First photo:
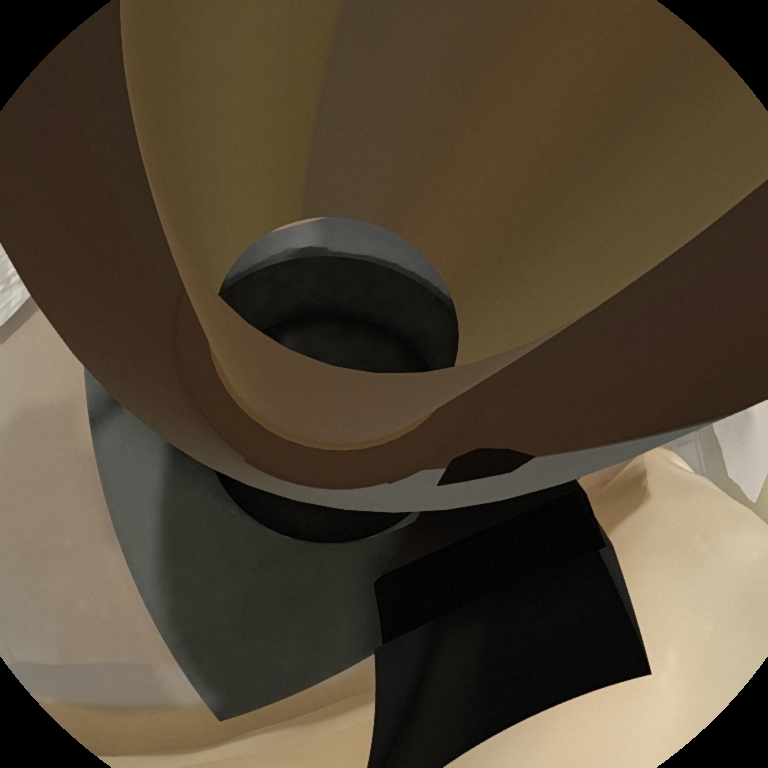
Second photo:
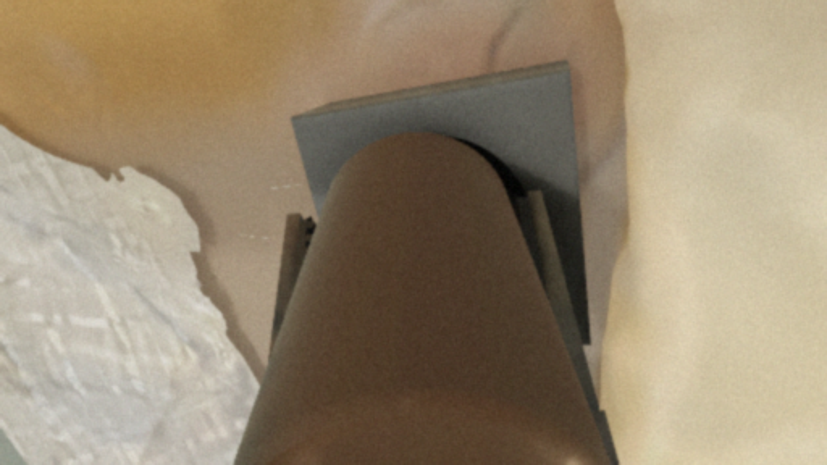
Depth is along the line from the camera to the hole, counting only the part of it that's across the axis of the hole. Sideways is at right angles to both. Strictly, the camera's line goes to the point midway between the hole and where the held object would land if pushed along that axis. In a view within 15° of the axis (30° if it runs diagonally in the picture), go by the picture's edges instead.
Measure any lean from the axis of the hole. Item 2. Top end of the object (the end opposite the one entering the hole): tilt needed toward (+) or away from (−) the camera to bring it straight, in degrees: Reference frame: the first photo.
-14°
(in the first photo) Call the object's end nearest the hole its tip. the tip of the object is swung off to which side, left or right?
left
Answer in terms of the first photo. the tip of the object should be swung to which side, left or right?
right
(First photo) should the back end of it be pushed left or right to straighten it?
left
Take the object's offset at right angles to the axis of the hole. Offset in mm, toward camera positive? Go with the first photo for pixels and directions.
-6.3 mm
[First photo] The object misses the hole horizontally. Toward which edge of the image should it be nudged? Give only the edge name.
left
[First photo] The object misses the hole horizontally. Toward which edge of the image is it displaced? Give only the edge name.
right
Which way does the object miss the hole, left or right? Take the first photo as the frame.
right
